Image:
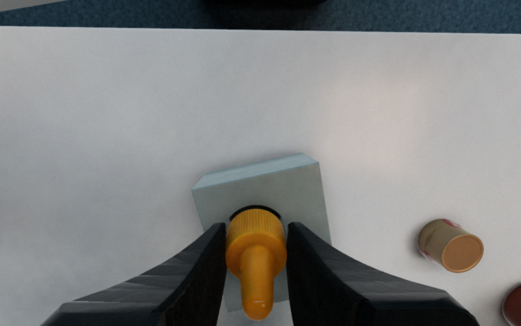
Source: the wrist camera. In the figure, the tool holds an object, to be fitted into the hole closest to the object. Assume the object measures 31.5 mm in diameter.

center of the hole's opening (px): [255, 234]
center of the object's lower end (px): [255, 233]
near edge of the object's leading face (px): [254, 208]
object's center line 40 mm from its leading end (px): [257, 299]
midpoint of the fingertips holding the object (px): [255, 242]
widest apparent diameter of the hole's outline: 64 px
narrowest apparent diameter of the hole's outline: 58 px
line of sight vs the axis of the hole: 31°
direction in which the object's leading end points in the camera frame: [-0.04, -0.28, 0.96]
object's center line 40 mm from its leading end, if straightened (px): [257, 291]
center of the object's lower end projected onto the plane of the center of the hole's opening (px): [255, 229]
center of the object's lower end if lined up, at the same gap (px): [255, 238]
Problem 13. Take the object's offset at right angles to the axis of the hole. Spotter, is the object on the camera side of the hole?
Yes
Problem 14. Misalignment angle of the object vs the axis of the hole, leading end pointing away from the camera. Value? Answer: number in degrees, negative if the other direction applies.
-5
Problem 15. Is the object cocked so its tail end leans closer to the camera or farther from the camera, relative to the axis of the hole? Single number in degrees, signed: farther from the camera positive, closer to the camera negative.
5
